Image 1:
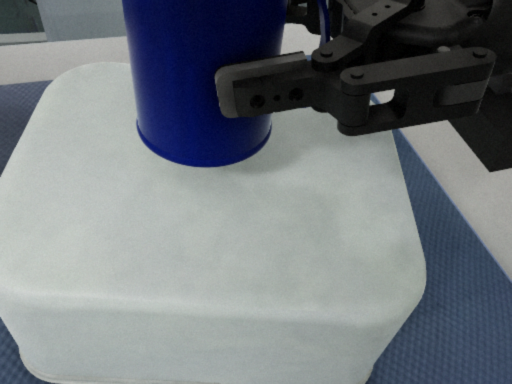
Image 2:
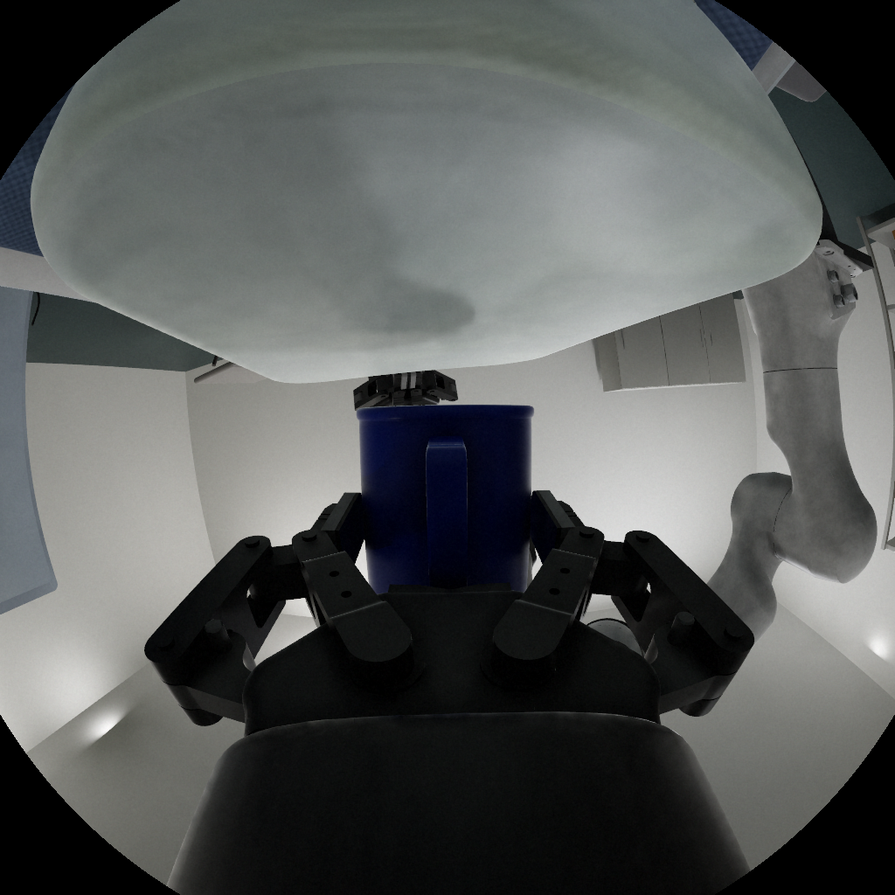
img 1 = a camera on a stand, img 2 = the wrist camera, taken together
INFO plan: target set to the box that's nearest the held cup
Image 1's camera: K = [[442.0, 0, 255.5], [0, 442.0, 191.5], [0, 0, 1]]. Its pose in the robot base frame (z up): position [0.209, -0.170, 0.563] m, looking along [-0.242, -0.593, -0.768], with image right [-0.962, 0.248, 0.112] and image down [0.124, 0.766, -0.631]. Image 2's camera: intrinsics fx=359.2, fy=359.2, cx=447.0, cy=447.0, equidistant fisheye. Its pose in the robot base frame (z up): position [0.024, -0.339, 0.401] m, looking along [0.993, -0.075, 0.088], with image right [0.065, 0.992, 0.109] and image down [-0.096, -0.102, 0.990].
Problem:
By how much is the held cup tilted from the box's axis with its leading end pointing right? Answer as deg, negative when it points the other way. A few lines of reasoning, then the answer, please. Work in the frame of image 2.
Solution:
Leading end at [445, 406]
50 mm back along its center line: [446, 523]
If it were straight, that would be at [457, 522]
The difference has a component of 10.9 px left
At about 2.31 px/mm, that's 10.9 / 2.31 = 4.7 mm
Its rear end leans asin(4.7 / 50) = 5° that way, so its leading end points right
=> 5
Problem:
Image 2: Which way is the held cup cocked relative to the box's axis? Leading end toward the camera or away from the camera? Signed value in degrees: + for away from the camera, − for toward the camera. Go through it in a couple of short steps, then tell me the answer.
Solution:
If it were straight, the held cup would be seen about 89° from end-on
It's seen about 89° from end-on
Its rear end leans 89 - 89 = 0°
=> 0
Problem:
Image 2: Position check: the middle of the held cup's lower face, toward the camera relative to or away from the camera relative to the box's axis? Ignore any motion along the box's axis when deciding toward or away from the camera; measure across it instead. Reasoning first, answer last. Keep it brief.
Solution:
Image 2: leading end at [445, 406], box at [440, 333]
Image 1: leading end at [205, 123], box at [216, 161]
Let g be the gap along the axis, d the offset away from image 2's camera, and s the offset to the right in image 2
s ≈ -1.3 mm
In image 2 it looks 30.3 mm out along the axis: 0.97 g + 0.23 d = 30.3
In image 1 it looks -7.6 mm across the axis (right is positive): -0.98 d + 0.18 s = -7.6
Solving: g = 29.5 mm, d = 7.5 mm
=> away
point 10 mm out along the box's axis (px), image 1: [217, 149]
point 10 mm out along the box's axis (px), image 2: [443, 357]
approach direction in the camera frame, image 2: [-0.11, -0.99, -0.09]
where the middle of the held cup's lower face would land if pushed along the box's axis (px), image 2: [437, 337]
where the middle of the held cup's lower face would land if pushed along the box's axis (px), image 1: [204, 160]
